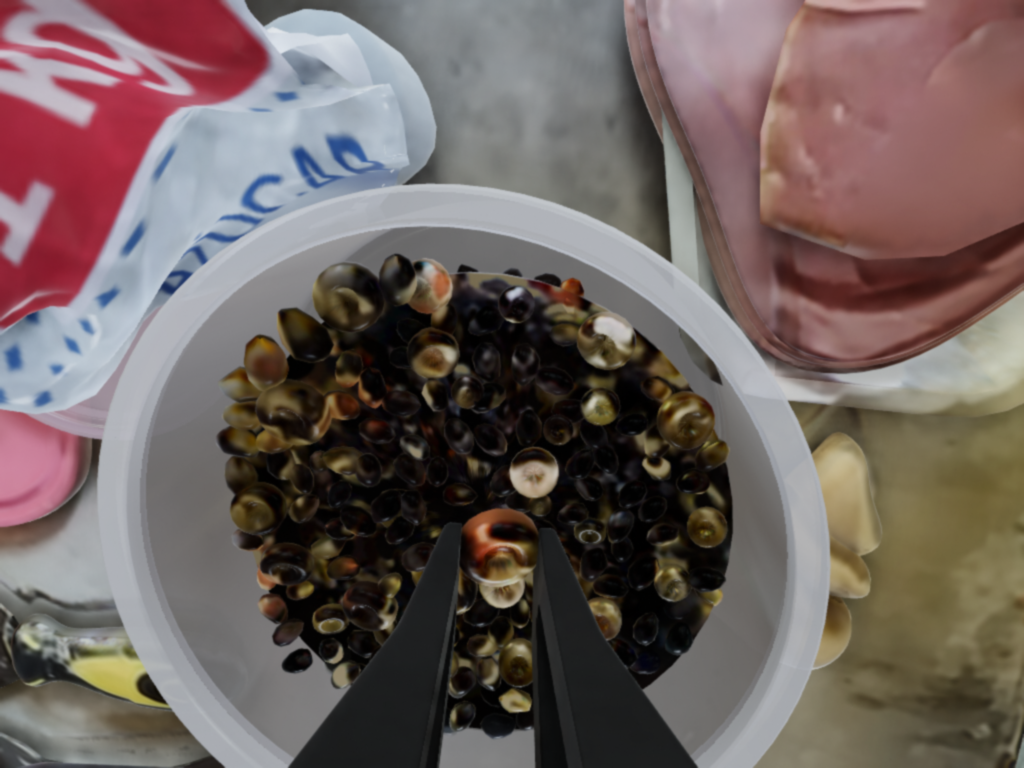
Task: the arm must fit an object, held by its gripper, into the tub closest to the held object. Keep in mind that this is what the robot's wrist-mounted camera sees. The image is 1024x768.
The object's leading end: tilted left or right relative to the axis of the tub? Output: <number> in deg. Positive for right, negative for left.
-20.1
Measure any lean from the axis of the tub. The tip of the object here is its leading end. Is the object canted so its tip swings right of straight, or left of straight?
Left
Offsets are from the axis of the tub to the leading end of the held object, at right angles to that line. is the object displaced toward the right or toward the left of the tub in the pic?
toward the right
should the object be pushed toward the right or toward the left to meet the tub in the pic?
toward the left
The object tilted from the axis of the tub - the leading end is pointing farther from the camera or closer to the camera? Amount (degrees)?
13.2° closer
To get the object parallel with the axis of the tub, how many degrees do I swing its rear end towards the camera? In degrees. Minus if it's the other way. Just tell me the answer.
13.2
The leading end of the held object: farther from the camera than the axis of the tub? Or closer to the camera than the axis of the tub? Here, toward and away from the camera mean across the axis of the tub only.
closer
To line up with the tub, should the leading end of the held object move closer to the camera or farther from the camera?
farther
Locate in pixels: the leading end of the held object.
(496, 534)
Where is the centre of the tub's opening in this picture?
(442, 576)
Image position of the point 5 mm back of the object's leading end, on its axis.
(499, 551)
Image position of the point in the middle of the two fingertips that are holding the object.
(498, 542)
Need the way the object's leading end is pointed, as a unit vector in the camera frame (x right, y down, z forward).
[-0.13, -0.55, 0.83]
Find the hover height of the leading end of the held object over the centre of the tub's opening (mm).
26.1
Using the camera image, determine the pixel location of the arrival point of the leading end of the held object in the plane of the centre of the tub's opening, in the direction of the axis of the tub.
(511, 486)
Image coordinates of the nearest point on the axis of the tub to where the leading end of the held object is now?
(417, 635)
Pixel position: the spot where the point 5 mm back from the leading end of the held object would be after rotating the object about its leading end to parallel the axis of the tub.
(492, 545)
